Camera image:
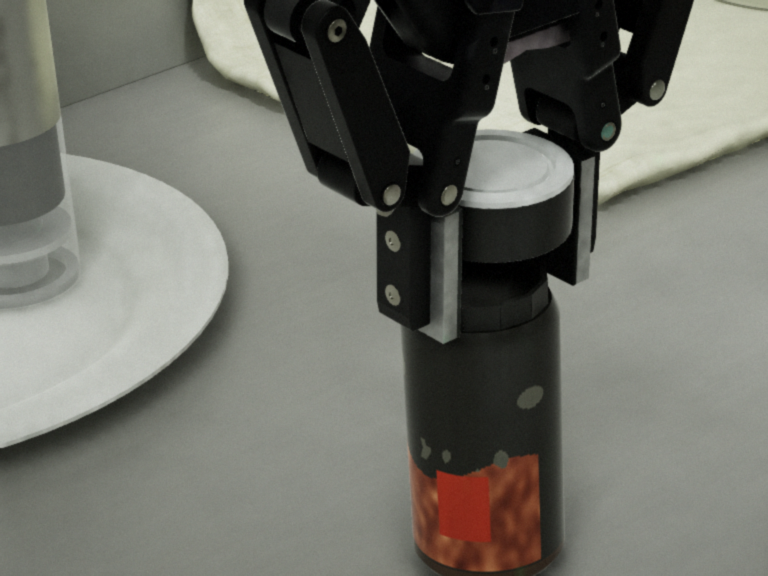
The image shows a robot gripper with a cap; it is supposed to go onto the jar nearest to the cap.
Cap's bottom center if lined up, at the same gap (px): (476, 229)
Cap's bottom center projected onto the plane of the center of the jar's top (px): (491, 268)
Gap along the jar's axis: 12.8 mm
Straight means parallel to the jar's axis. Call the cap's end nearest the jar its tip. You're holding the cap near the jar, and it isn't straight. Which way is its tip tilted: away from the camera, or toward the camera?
away
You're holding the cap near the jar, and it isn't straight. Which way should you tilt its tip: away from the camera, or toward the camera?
toward
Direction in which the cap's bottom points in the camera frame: [0.01, 0.87, 0.49]
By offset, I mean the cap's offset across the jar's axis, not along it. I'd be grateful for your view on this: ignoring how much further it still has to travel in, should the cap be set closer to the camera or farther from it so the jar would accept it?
closer
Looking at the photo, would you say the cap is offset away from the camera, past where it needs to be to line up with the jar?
Yes
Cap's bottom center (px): (489, 223)
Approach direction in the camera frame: [0.06, 0.88, 0.46]
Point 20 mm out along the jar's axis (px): (475, 203)
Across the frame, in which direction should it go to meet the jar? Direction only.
left
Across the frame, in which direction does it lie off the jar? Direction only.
right
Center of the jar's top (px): (478, 274)
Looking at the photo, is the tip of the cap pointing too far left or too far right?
It's pointing too far left.
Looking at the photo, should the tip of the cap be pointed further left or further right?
It should be pointed further right.
